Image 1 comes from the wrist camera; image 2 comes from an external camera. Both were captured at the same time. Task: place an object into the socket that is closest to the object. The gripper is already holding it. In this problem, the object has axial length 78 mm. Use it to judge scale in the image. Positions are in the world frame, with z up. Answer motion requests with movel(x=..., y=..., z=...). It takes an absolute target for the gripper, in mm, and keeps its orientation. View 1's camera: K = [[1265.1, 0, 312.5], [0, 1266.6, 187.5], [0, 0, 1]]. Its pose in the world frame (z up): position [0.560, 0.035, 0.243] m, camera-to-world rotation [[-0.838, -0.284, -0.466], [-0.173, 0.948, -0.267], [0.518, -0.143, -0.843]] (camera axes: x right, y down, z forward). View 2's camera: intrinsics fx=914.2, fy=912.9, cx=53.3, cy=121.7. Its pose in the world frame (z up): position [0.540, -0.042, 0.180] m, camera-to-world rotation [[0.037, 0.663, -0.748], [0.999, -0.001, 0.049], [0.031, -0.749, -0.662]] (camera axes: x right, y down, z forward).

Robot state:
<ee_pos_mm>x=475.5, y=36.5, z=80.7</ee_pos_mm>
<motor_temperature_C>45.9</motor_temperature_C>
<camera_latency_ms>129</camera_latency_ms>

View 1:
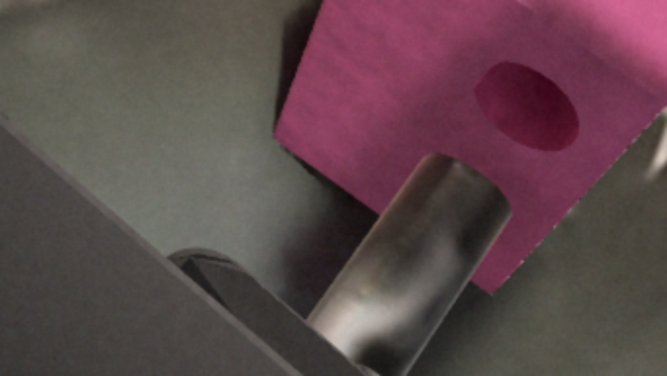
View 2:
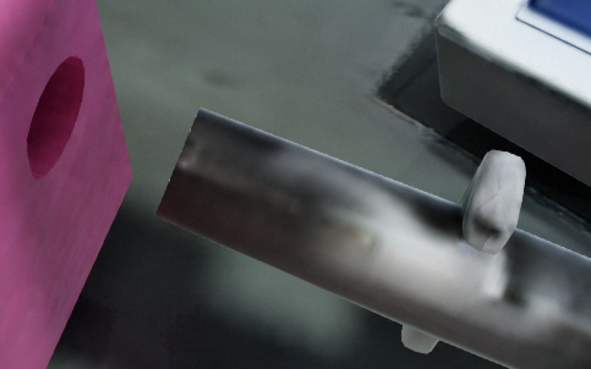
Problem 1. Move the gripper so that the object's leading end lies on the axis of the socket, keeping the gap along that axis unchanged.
movel(x=475.2, y=36.7, z=80.5)
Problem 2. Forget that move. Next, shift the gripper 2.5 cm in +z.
movel(x=475.5, y=36.5, z=105.7)
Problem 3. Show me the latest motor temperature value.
45.9 C
